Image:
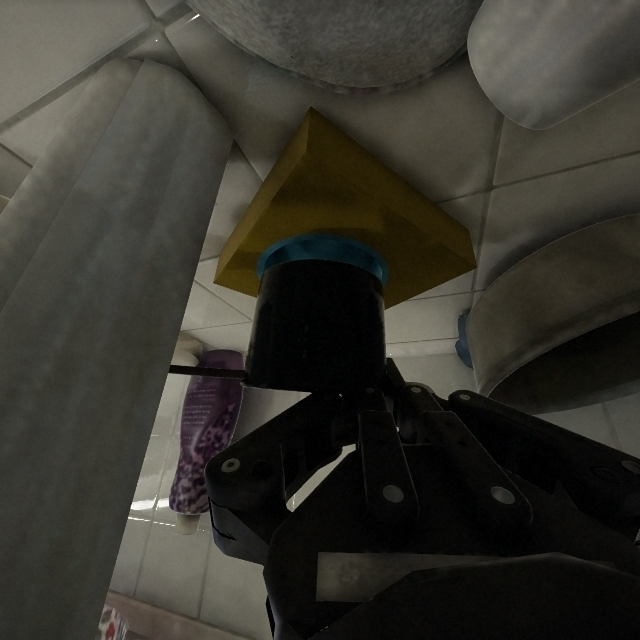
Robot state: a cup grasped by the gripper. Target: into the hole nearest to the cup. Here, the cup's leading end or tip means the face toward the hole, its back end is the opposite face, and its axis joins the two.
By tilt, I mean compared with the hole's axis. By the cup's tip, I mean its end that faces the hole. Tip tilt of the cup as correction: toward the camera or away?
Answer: As correction, the tip should be tilted 11° away from the camera.

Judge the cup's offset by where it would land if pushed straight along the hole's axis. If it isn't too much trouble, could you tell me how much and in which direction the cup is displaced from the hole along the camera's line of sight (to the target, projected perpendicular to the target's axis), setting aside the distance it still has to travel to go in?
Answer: 13.5 mm toward the camera

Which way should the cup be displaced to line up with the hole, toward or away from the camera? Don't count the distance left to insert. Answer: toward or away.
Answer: away
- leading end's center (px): (322, 283)
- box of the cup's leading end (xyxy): [263, 256, 381, 300]
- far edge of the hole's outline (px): (321, 305)
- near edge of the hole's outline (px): (324, 239)
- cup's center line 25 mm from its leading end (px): (319, 324)
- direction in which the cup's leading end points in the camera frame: [0.07, -0.97, 0.23]
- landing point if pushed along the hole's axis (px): (322, 266)
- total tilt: 11°
